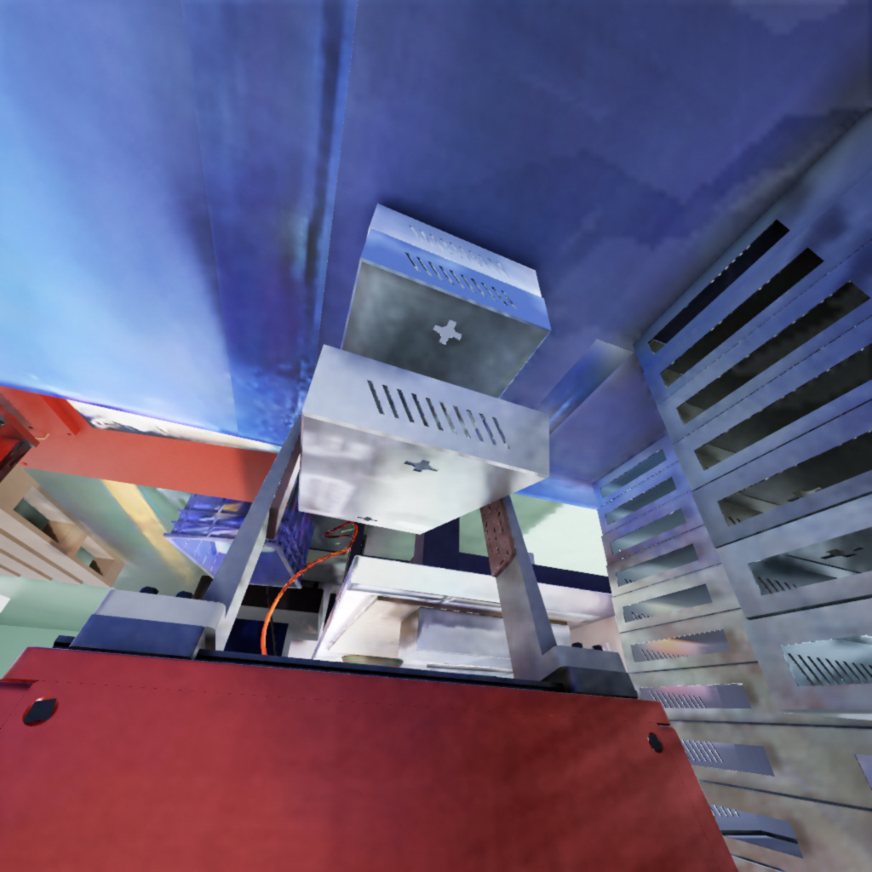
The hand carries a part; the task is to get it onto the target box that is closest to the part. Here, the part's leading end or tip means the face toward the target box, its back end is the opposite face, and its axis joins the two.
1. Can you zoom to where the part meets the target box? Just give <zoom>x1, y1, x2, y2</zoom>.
<zoom>140, 170, 660, 690</zoom>
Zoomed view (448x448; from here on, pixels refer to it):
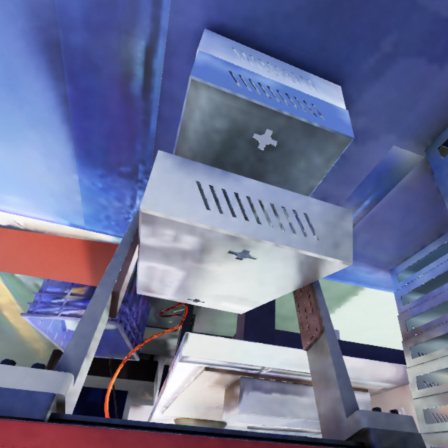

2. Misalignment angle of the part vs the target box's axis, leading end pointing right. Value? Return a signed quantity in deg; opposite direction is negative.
3

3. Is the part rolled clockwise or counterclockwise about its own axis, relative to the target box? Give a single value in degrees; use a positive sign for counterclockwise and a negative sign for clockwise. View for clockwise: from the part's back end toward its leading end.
0

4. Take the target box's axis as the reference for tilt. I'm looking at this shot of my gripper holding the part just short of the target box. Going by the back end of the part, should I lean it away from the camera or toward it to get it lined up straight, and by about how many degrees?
Toward the camera, 13°

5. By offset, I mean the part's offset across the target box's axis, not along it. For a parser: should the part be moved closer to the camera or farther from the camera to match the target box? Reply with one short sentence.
It should be moved closer to the camera.

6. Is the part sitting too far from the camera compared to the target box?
Yes
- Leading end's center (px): (219, 243)
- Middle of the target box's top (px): (230, 207)
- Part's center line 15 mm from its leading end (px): (215, 264)
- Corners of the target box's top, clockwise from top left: (189, 74), (355, 138), (251, 273), (151, 250)
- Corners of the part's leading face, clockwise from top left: (158, 149), (352, 210), (246, 283), (145, 261)
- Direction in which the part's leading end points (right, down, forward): [0.13, -0.90, 0.42]
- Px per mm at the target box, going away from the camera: 0.9
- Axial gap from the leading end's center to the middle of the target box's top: 28 mm
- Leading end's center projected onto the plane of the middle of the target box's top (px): (224, 211)
